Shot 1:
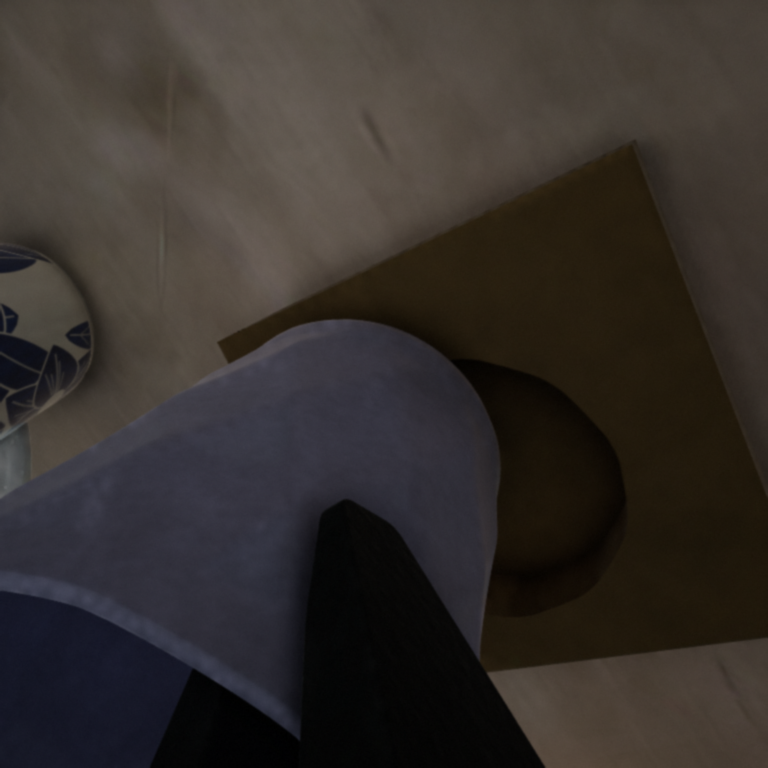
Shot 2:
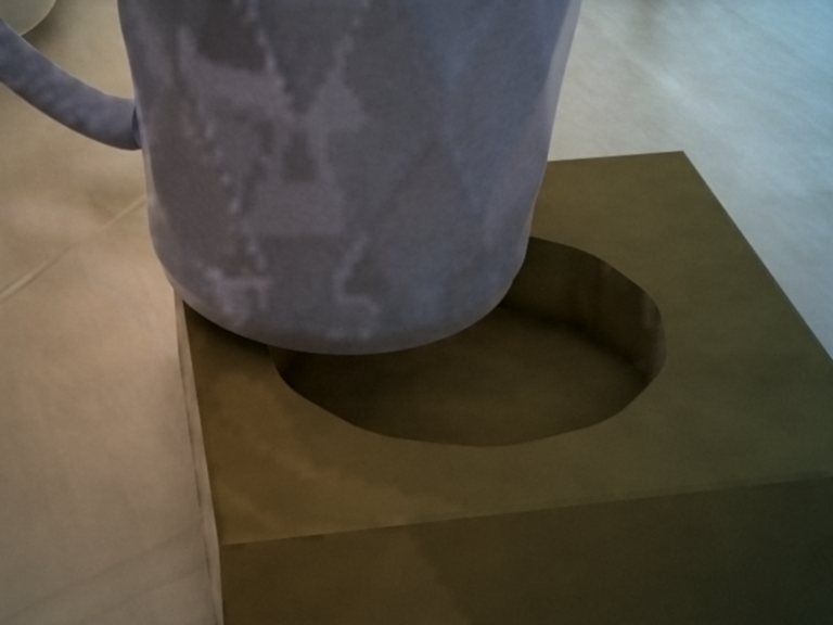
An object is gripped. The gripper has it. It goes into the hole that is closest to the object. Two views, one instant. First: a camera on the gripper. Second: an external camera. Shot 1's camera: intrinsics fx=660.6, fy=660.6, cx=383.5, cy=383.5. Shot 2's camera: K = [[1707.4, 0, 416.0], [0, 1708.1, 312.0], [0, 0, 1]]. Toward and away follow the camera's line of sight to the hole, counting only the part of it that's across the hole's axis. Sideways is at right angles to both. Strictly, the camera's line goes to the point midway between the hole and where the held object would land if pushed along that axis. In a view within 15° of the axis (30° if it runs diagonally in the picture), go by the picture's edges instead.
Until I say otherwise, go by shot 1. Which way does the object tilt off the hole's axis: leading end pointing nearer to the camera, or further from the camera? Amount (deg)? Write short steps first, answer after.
If it were straight, the object would be seen about 35° from end-on
It's seen about 35° from end-on
Its back end leans 35 - 35 = 0°
Final answer: 0°
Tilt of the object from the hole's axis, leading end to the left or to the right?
left
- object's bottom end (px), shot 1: (362, 446)
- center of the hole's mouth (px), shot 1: (474, 496)
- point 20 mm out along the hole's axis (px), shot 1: (453, 540)
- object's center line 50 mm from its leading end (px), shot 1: (278, 577)
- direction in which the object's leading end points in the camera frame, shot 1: [0.28, -0.41, 0.87]
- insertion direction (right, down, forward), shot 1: [0.35, -0.35, 0.87]
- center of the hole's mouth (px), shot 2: (465, 326)
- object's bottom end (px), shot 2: (338, 244)
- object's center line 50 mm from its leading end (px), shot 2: (349, 4)
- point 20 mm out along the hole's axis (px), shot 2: (468, 230)
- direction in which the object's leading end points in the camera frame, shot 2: [-0.06, 0.80, 0.59]
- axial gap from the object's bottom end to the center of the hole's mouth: 5.7 mm
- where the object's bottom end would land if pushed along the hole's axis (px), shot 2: (339, 270)
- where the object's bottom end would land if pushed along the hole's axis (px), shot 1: (370, 437)
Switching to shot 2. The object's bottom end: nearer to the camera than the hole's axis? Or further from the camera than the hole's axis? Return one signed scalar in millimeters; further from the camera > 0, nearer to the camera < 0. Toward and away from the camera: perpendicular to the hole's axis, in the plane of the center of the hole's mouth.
19.3
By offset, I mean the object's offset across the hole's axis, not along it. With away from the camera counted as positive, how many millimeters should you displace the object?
-19.3 mm
